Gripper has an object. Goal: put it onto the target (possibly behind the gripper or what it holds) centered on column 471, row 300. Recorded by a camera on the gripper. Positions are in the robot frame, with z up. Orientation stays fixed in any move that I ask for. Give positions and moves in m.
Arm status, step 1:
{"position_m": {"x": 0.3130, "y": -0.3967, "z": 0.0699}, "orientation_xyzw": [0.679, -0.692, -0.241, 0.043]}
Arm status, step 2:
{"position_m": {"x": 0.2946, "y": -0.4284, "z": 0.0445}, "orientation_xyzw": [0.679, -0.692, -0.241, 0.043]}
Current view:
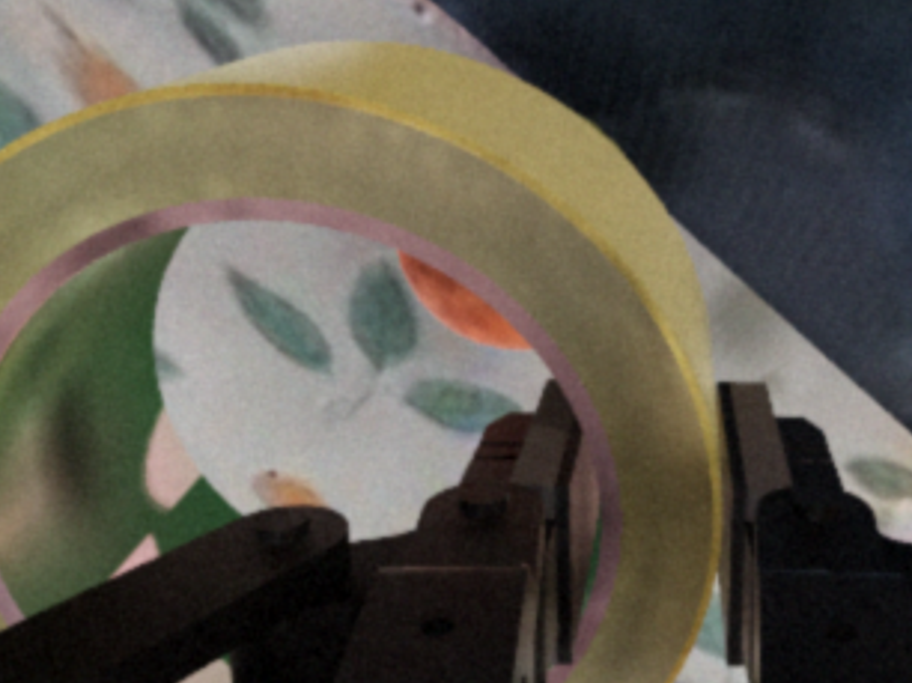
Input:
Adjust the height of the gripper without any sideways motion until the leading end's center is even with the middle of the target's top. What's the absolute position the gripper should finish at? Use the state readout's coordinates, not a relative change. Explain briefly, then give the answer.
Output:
Now at {"x": 0.2946, "y": -0.4284, "z": 0.0445}
Move by {"x": 0.0000, "y": 0.0000, "z": -0.0278}
x: 0.2946 + 0.0000 = 0.2946
y: -0.4284 + 0.0000 = -0.4284
z: 0.0445 - 0.0278 = 0.0167
Final answer: {"x": 0.2946, "y": -0.4284, "z": 0.0167}

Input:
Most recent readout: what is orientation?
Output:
[0.679, -0.692, -0.241, 0.043]

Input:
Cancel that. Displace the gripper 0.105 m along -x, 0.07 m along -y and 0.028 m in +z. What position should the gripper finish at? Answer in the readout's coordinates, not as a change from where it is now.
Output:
{"x": 0.1896, "y": -0.4984, "z": 0.0725}

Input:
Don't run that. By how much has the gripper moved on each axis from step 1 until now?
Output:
{"x": -0.0184, "y": -0.0317, "z": -0.0254}

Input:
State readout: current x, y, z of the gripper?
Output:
{"x": 0.2946, "y": -0.4284, "z": 0.0445}
